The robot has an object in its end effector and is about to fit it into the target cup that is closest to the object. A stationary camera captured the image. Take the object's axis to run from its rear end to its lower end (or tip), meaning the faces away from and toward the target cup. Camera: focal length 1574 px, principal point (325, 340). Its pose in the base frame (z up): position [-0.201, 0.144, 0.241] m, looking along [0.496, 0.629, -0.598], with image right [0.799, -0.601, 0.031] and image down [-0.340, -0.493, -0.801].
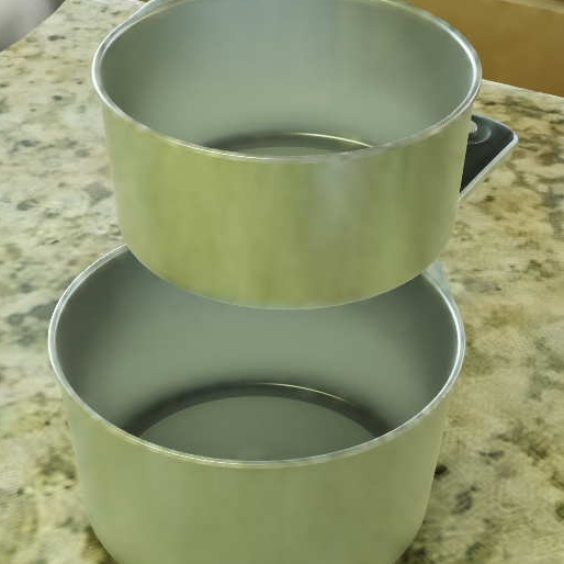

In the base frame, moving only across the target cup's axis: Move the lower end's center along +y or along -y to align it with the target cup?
+y
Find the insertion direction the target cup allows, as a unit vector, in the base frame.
[0.00, 0.00, -1.00]
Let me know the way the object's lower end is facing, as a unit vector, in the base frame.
[0.01, -0.01, -1.00]
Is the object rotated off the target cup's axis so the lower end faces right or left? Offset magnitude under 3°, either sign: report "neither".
neither
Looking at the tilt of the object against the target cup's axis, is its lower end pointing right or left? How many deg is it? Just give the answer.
1° right
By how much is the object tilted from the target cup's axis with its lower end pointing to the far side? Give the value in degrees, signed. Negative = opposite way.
-1
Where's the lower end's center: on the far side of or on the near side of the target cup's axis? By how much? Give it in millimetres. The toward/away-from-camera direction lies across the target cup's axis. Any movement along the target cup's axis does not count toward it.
1 mm to the far side
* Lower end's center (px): (286, 218)
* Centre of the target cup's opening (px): (258, 327)
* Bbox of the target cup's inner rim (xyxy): [55, 220, 458, 458]
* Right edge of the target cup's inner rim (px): (458, 330)
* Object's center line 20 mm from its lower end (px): (287, 129)
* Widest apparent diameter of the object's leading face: 332 px
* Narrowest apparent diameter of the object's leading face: 176 px
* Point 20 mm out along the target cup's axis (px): (258, 247)
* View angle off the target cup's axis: 54°
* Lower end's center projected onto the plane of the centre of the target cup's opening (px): (284, 326)
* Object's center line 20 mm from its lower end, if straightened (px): (288, 130)
